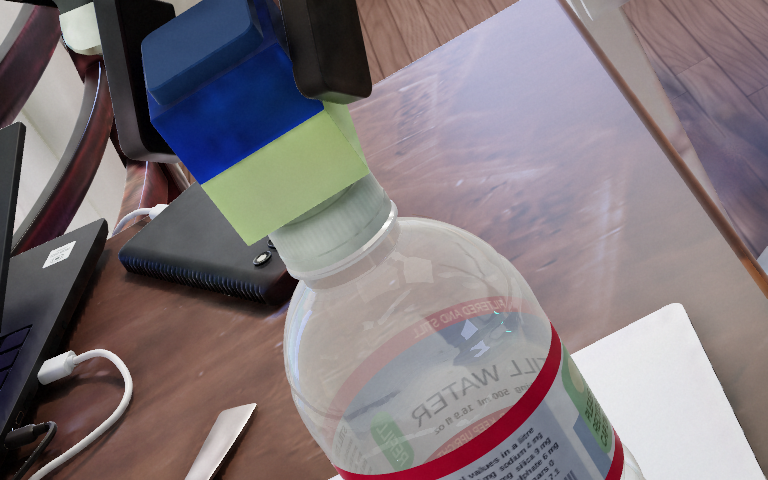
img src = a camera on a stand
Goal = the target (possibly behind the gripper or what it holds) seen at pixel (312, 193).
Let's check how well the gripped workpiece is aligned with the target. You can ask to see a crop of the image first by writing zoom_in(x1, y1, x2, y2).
zoom_in(110, 0, 460, 350)
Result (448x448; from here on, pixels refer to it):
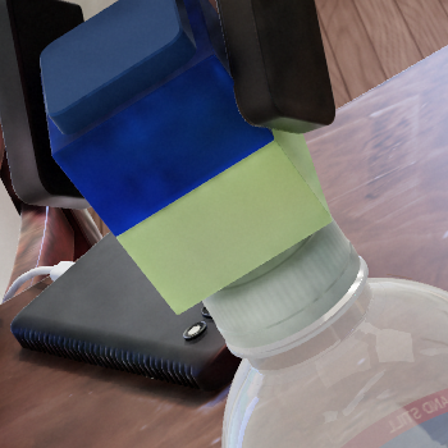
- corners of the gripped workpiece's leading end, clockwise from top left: (158, 225), (304, 136), (333, 221), (177, 316)
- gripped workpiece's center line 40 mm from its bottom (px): (118, 56)
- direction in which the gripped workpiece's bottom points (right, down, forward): [0.50, 0.68, 0.53]
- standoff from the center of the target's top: 5.6 mm
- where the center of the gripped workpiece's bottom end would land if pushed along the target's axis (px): (258, 248)

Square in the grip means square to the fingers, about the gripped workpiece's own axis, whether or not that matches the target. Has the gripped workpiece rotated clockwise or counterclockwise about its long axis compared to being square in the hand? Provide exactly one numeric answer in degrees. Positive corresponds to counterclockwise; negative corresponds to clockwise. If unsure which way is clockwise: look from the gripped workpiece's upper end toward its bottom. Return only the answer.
26

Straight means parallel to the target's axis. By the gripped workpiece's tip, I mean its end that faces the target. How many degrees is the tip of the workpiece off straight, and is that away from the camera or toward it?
7°, away from the camera

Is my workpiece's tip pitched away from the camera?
Yes.

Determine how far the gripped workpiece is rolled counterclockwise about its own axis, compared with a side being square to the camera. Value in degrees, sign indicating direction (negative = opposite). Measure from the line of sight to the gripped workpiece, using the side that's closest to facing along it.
-11

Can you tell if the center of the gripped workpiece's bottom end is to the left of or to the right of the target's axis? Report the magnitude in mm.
left, 0.3 mm

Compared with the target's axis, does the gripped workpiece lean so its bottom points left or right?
right

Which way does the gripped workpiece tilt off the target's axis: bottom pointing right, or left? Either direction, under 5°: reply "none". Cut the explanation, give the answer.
none
